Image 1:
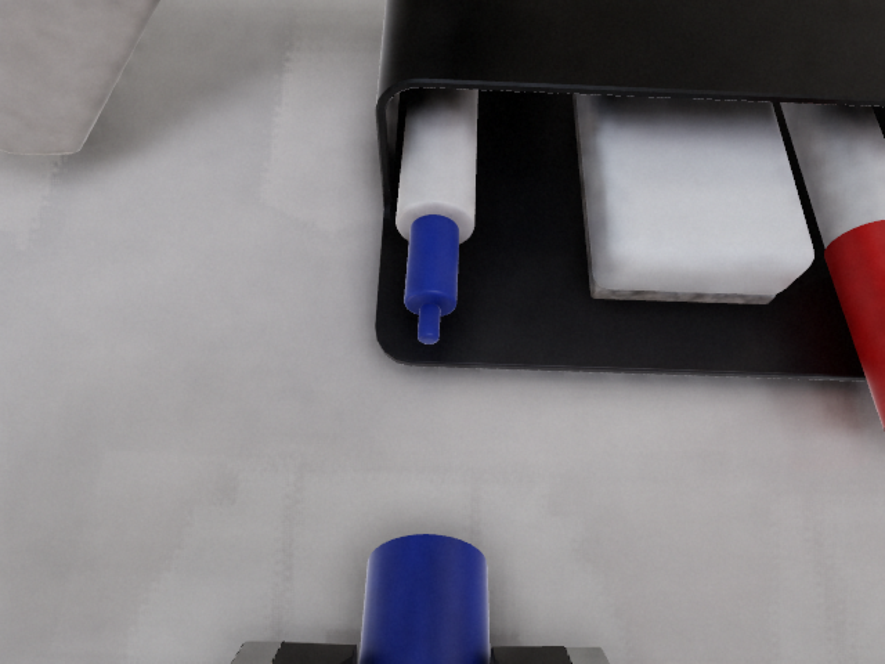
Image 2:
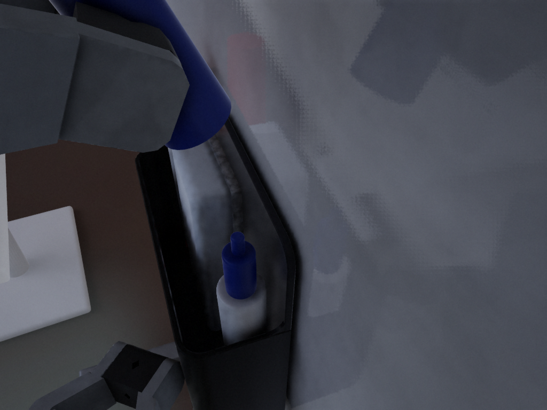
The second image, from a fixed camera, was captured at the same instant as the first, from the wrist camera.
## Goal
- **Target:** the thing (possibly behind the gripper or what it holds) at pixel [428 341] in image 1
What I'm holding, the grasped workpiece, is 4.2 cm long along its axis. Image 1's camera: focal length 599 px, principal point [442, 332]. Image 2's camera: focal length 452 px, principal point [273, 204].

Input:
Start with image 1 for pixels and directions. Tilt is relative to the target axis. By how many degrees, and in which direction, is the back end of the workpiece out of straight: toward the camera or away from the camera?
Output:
24°, toward the camera

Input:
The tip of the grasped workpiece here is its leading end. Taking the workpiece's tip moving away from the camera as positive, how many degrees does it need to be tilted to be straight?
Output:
-24°

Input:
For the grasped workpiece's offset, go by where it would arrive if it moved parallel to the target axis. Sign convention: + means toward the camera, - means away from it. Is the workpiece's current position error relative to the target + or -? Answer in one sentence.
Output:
The error is +.

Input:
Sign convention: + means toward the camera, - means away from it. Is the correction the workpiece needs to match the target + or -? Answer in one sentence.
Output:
The correction is -.

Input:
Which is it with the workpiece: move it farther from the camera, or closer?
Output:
Move it farther from the camera, 8 mm.

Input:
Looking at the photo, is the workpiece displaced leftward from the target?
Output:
No

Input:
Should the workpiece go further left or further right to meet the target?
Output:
left

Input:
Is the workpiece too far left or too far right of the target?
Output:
right
